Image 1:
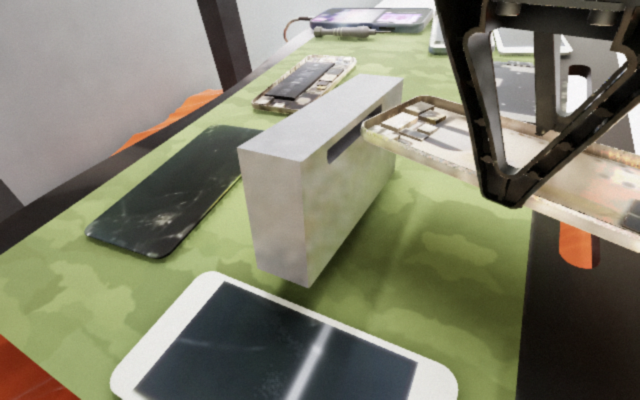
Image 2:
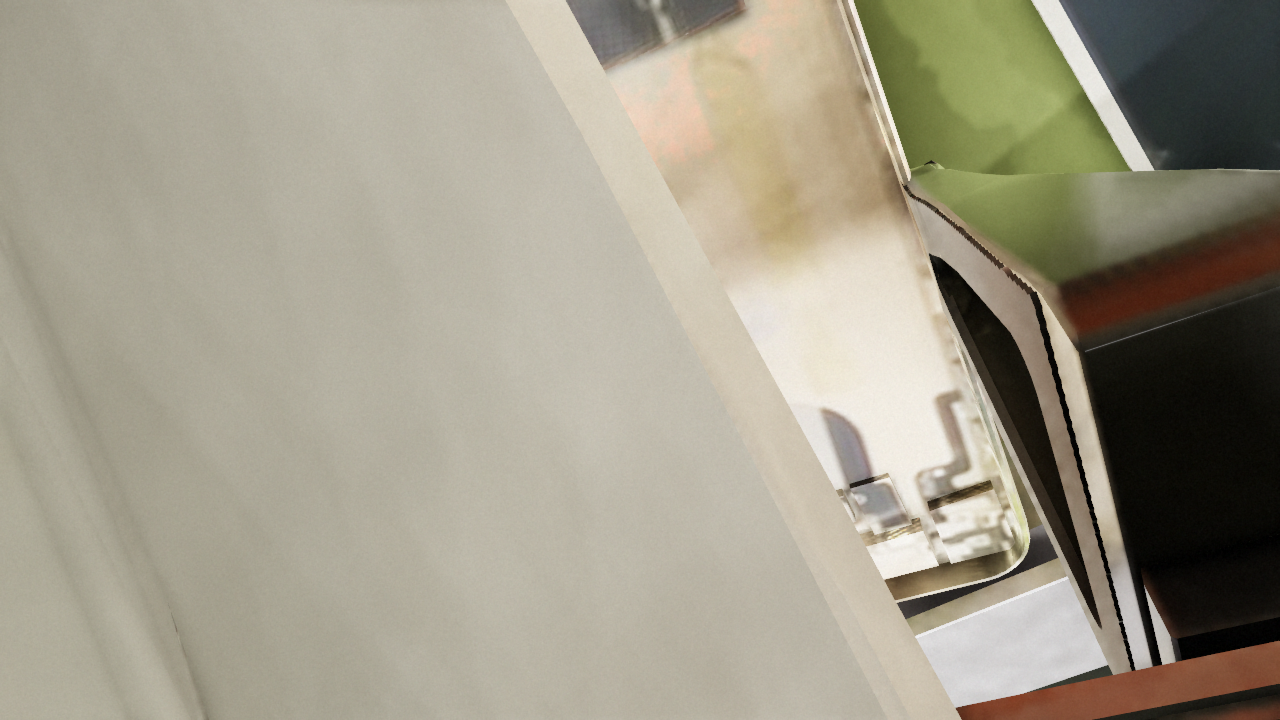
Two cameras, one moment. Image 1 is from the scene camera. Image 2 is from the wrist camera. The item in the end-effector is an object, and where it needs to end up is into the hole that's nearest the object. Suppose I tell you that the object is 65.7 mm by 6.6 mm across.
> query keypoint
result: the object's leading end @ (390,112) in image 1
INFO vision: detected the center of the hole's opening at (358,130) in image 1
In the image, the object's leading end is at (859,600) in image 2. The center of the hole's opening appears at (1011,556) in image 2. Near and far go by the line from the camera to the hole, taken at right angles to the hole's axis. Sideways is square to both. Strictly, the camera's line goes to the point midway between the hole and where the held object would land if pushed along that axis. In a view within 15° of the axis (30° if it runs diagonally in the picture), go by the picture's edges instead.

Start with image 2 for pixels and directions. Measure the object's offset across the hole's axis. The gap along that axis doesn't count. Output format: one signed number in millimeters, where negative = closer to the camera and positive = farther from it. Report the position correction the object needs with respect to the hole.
-11.5
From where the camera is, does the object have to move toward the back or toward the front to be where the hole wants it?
front
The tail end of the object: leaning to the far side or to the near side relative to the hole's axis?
near side
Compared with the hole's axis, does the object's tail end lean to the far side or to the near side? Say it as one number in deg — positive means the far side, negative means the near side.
-3
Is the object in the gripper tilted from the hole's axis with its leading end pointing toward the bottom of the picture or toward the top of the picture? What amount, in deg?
down, 15 degrees
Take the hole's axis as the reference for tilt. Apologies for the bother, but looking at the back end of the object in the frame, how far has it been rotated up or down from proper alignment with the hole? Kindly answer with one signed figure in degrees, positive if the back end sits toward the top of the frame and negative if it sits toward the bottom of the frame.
+15°
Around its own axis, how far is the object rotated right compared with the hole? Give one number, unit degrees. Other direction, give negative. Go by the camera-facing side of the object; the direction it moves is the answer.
1
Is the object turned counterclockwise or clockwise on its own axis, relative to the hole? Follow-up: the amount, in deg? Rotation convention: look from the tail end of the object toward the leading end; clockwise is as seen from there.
counterclockwise, 1 degree
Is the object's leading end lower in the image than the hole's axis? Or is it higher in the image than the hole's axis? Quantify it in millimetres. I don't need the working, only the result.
lower, 25.3 mm
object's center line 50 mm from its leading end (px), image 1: (481,143)
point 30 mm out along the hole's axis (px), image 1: (419,141)
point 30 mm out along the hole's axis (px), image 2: (927,467)
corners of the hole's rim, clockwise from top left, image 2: (850,606), (1192,460), (1214,494), (856,639)
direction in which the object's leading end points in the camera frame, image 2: [0.44, 0.75, 0.50]
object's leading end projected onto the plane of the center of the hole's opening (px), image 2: (878,617)
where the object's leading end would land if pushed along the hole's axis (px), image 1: (378,110)
